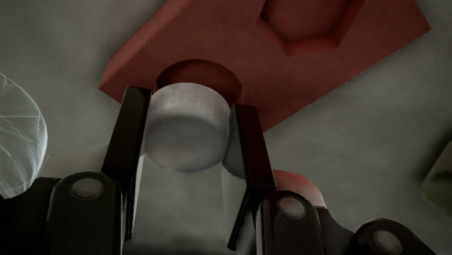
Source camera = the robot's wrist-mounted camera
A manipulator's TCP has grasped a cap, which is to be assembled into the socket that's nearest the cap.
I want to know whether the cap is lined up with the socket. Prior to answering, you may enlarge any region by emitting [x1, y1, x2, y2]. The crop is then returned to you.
[100, 0, 290, 190]
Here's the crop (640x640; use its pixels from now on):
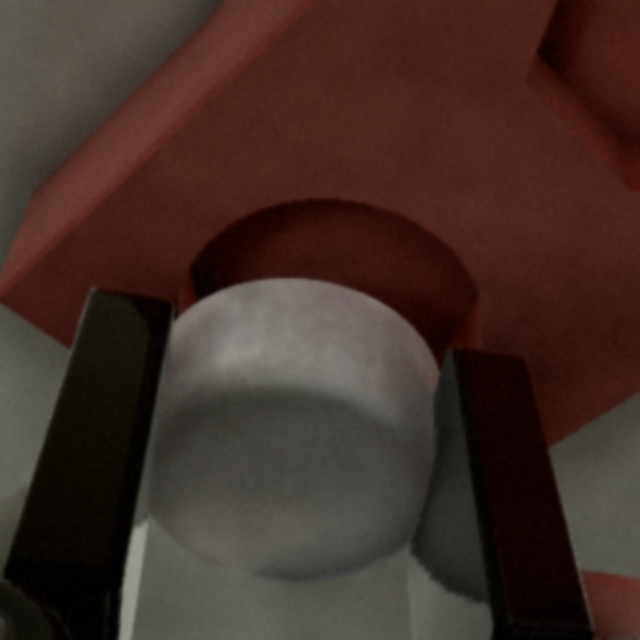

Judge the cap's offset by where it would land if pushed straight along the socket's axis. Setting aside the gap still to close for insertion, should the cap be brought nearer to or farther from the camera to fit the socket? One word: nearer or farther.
nearer

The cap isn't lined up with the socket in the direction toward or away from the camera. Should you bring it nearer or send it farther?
Nearer

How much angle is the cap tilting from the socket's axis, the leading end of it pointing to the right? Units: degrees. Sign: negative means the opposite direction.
0

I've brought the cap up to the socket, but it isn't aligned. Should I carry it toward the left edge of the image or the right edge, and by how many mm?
The right edge, 2.5 mm

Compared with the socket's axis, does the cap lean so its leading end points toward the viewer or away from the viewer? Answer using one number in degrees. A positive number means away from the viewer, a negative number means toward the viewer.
0
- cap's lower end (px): (297, 393)
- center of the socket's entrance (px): (330, 326)
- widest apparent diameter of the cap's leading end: 290 px
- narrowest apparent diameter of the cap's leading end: 211 px
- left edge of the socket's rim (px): (177, 309)
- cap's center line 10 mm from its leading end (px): (288, 469)
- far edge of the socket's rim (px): (319, 433)
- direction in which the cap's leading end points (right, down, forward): [0.01, -0.70, 0.72]
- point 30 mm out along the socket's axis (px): (309, 571)
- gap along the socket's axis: 5.2 mm
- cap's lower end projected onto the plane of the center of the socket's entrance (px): (301, 356)
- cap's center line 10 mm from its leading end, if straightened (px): (288, 469)
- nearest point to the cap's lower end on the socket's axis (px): (327, 362)
